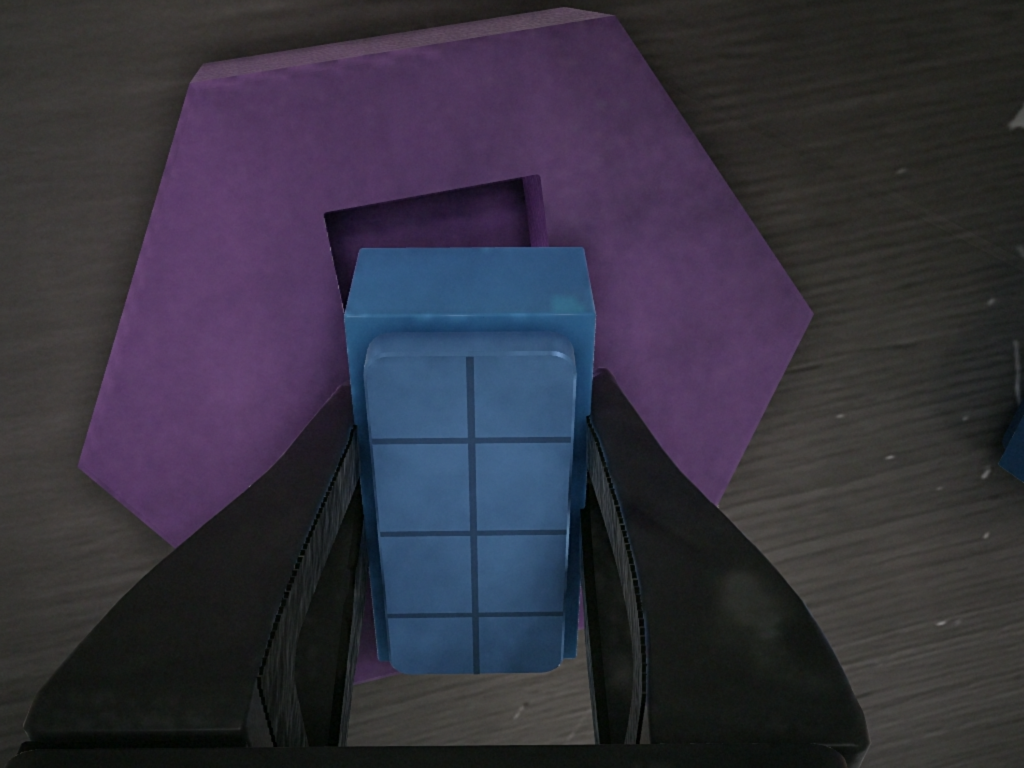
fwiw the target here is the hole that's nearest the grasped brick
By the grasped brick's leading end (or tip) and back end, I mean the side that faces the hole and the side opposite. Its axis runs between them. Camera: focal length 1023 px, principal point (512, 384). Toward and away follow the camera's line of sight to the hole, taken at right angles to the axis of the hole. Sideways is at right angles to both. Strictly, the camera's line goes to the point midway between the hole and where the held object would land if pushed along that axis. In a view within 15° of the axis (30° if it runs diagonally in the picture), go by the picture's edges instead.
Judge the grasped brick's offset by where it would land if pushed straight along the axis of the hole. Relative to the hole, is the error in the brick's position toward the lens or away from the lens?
Away from the lens
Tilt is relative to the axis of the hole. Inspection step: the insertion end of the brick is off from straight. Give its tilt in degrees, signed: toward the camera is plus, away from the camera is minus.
7°
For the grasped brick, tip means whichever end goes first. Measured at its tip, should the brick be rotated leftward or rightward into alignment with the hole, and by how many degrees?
Leftward, 14°
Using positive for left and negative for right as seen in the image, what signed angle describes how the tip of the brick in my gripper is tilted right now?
-14°
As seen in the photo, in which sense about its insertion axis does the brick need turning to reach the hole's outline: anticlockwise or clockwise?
anticlockwise
